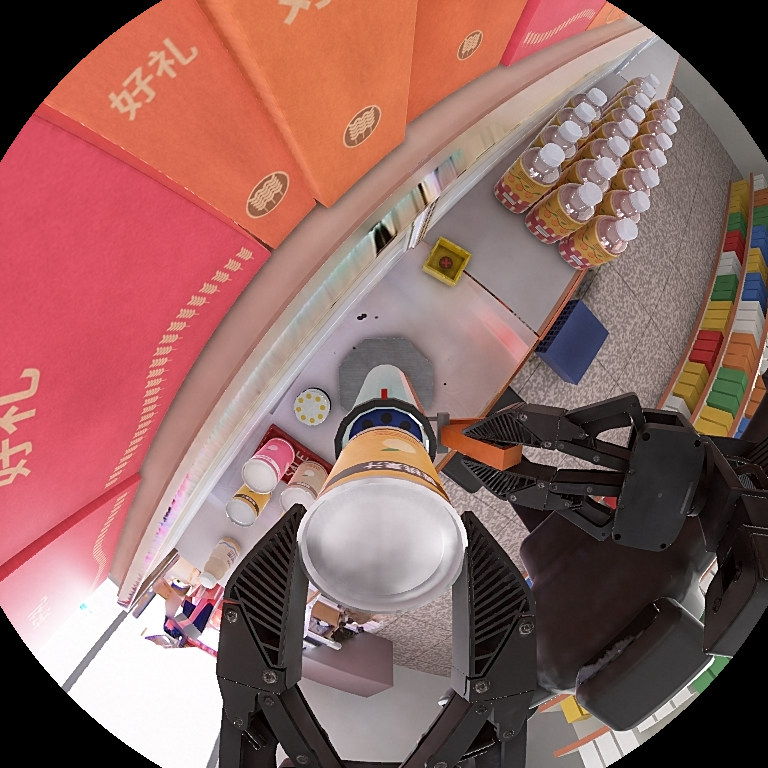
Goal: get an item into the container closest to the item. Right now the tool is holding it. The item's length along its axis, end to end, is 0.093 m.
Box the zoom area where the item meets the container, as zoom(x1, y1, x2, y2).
zoom(200, 270, 530, 600)
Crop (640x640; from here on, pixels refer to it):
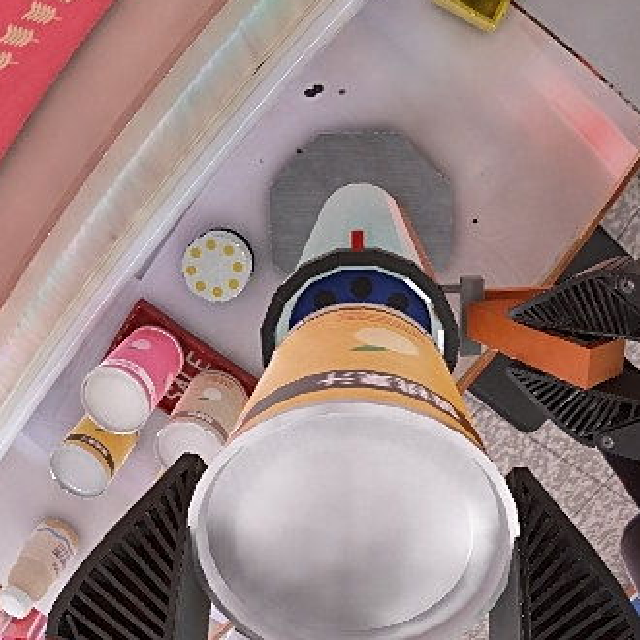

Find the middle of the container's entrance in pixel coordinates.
[359, 347]

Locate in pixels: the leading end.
[357, 392]

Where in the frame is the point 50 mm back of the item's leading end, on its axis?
[355, 457]

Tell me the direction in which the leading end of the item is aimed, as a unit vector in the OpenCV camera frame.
[0.01, -0.05, 1.00]

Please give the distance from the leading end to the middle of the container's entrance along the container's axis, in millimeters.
40 mm

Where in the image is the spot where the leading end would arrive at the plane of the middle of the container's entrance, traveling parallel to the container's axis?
[358, 348]

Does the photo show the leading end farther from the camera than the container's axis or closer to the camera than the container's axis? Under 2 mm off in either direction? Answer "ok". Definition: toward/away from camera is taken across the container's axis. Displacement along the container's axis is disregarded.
ok

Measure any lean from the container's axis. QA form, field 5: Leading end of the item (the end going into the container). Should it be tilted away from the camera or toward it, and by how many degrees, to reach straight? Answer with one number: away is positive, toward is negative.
-7°
